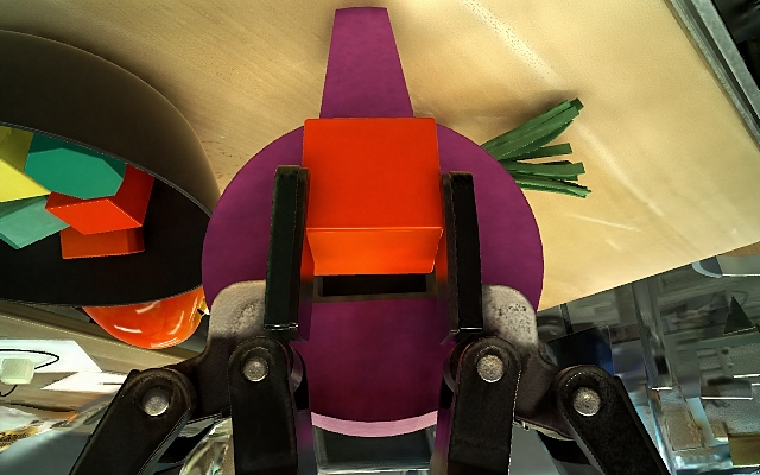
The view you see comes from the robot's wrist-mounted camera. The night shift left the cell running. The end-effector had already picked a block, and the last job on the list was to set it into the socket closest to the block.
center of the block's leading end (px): (371, 223)
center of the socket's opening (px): (373, 243)
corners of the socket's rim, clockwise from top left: (317, 199), (423, 195), (433, 291), (317, 296)
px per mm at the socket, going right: 3.2
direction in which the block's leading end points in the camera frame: [-0.02, 0.44, 0.90]
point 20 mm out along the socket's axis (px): (373, 211)
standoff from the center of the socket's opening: 16.6 mm
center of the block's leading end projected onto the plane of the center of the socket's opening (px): (371, 249)
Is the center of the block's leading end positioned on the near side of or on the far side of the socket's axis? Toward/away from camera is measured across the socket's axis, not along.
near side
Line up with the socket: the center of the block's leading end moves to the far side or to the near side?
far side
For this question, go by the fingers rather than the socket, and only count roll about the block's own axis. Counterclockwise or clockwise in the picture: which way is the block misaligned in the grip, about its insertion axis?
counterclockwise
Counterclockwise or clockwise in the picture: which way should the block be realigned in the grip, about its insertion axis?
clockwise
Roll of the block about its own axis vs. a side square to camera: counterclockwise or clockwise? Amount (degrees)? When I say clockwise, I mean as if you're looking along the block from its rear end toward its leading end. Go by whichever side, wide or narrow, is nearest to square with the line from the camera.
counterclockwise, 1.1°
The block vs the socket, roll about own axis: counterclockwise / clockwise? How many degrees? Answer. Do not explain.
clockwise, 1.5°
